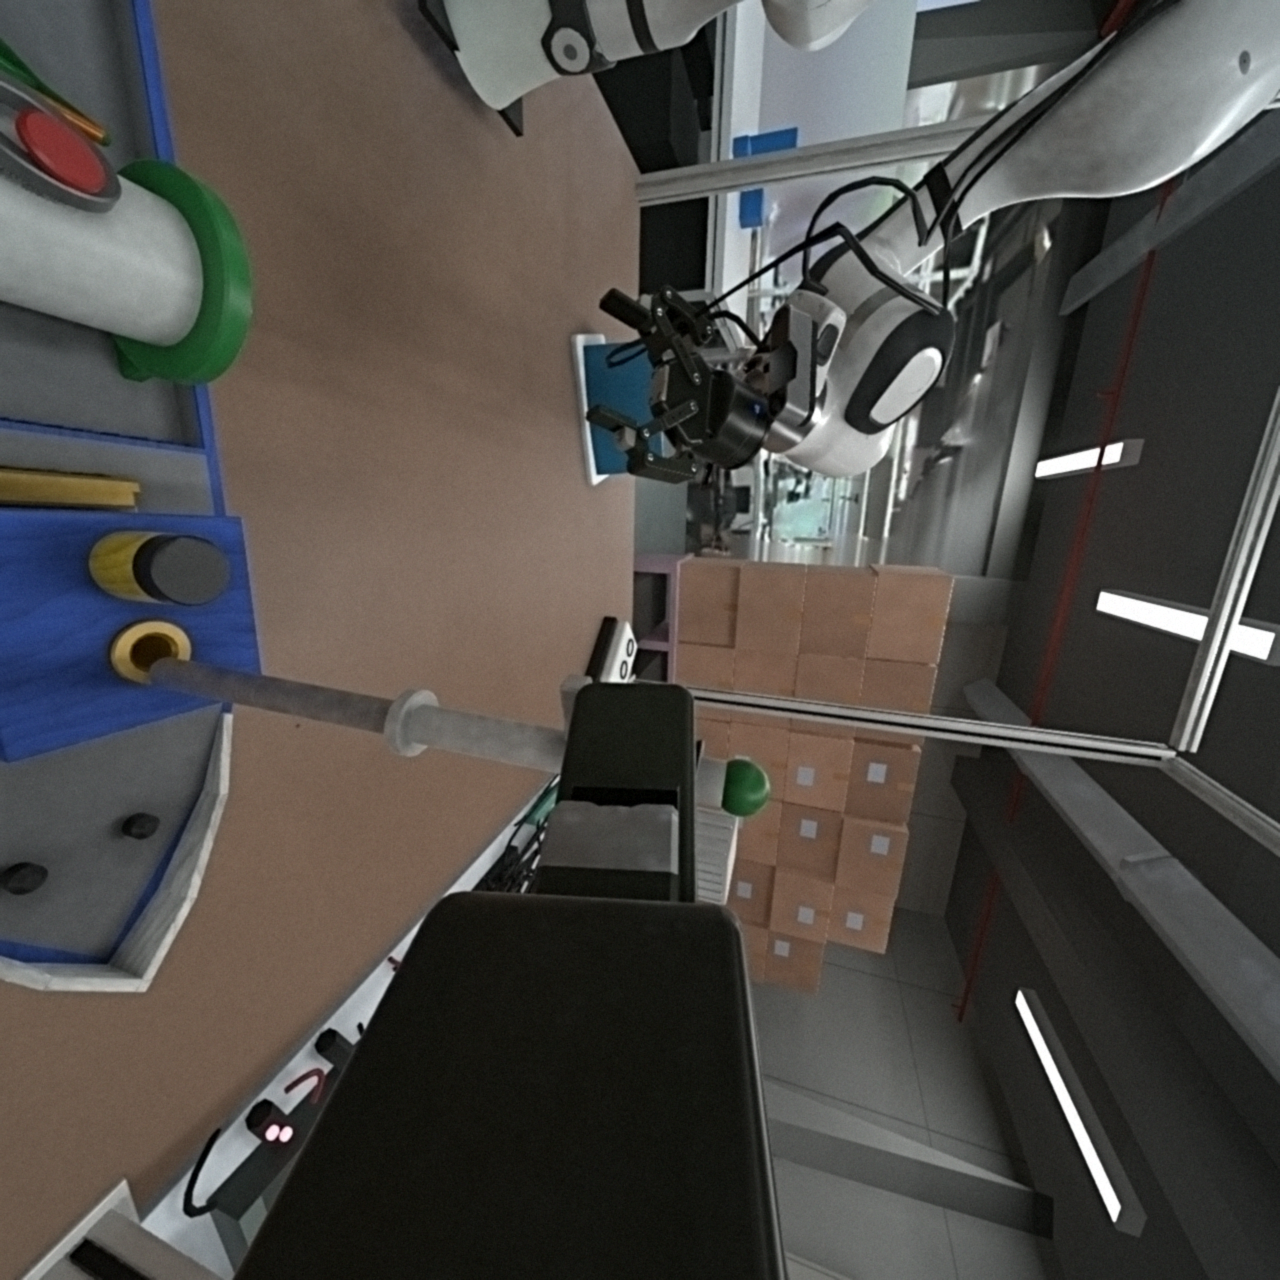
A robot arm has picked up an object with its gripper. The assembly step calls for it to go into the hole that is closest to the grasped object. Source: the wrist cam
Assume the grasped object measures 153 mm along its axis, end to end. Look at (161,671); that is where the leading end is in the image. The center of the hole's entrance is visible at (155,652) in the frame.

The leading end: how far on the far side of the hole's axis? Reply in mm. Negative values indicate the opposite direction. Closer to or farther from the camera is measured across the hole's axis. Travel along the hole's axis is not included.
1
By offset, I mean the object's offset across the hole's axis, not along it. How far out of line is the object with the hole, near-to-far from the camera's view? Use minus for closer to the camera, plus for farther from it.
+1 mm
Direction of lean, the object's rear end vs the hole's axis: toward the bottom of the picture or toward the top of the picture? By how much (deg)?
down, 2°
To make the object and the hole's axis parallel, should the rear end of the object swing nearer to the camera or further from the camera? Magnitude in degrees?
nearer, 5°
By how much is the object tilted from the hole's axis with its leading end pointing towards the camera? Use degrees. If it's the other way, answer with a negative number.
5
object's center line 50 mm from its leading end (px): (324,704)
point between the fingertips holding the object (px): (643,738)
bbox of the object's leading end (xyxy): [144, 657, 177, 685]
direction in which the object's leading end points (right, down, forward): [-0.97, -0.14, 0.21]
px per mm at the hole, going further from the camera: 4.6
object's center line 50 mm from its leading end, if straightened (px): (310,696)
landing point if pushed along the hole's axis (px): (155,670)
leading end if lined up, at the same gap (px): (161,653)
